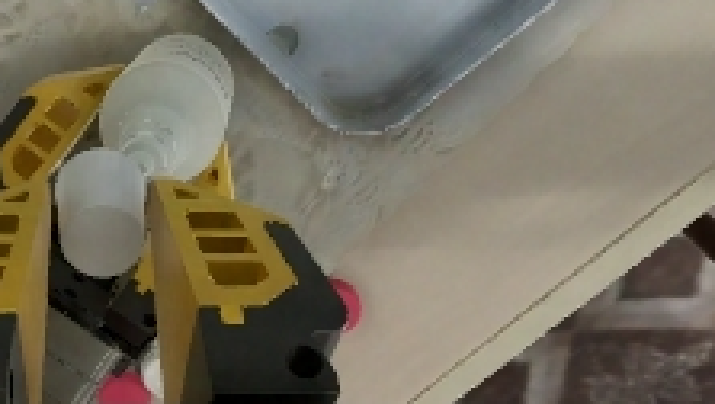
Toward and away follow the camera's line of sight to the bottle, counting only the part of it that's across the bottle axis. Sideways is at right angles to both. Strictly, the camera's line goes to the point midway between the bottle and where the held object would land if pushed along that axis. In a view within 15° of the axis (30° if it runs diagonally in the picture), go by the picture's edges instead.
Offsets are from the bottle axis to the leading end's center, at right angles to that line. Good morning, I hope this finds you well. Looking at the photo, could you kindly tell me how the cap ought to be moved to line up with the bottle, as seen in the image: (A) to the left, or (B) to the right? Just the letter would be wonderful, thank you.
B
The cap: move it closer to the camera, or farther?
Closer
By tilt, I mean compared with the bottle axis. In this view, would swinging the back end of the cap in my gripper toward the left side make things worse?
No
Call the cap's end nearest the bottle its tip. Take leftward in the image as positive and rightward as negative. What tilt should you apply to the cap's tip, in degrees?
-13°
